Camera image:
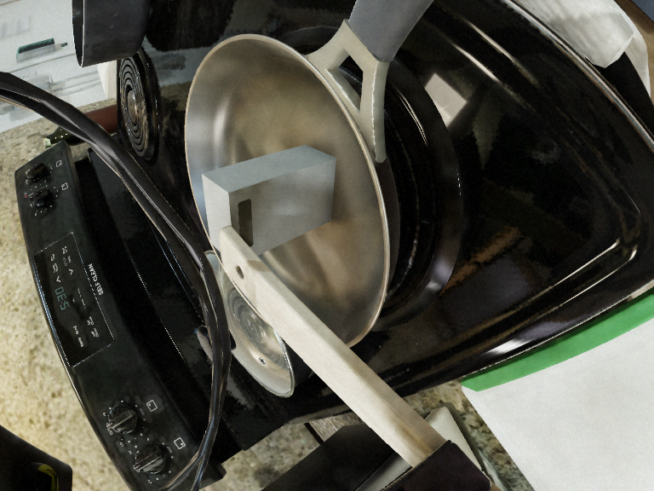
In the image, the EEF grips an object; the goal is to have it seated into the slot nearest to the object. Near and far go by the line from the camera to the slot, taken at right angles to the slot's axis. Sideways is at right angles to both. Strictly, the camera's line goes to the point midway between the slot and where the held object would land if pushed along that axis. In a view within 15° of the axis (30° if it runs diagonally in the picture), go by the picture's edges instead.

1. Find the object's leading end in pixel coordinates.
(224, 244)
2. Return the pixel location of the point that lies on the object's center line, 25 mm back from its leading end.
(249, 274)
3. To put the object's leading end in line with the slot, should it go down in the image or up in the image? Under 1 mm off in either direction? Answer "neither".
Up
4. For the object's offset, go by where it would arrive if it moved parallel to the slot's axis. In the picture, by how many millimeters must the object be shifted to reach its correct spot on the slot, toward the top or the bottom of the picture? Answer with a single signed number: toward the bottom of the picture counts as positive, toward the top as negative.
-14.4 mm
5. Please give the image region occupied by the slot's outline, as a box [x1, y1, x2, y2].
[237, 198, 253, 250]
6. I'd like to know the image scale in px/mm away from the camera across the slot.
1.4
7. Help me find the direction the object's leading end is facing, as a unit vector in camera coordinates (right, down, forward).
[-0.65, -0.54, 0.53]
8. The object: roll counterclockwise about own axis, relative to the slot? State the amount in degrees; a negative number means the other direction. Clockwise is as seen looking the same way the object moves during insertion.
+1
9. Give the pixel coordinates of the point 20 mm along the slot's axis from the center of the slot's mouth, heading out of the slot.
(268, 243)
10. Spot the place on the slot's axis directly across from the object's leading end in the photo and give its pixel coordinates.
(247, 226)
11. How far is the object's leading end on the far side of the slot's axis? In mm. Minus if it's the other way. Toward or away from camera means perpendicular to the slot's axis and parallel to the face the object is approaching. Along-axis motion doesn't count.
-4.5
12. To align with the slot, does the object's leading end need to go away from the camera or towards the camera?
Away
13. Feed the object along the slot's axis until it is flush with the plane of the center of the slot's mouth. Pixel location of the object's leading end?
(222, 243)
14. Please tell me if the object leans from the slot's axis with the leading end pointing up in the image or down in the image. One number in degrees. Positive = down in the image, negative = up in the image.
-6
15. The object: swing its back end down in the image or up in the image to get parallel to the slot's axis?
Up
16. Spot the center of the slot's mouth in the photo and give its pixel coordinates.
(245, 225)
